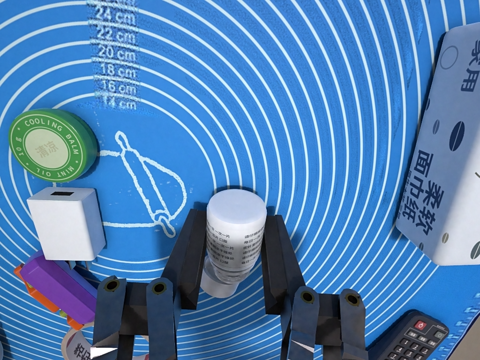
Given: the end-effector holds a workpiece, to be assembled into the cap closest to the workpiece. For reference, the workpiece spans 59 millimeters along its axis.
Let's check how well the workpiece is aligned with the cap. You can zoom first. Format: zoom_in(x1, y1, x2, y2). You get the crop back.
zoom_in(180, 180, 350, 350)
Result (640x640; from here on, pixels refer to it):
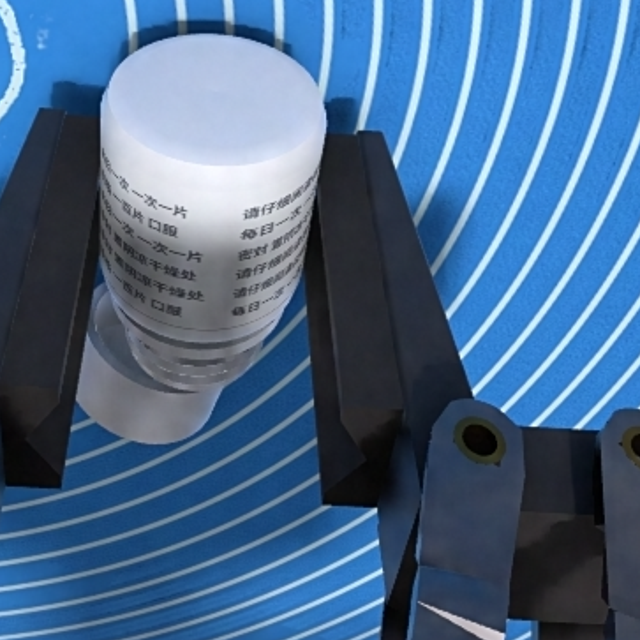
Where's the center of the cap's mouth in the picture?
[162, 327]
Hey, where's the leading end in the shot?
[194, 334]
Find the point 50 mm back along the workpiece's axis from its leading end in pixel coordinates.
[212, 131]
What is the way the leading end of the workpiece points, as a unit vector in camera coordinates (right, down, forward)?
[-0.08, 0.85, 0.52]
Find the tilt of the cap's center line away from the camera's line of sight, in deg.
49°
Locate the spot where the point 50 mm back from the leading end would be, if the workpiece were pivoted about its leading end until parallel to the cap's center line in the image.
[287, 118]
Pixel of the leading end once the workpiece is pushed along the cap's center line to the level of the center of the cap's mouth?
[183, 360]
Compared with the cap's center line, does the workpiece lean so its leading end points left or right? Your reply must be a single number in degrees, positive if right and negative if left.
12
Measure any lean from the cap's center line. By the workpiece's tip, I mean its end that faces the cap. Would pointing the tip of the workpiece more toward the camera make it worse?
No
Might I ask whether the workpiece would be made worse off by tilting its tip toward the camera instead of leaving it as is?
No
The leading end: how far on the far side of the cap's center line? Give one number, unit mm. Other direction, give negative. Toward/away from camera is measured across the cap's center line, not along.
-6
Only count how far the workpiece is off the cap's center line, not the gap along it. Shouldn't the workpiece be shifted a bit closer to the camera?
No
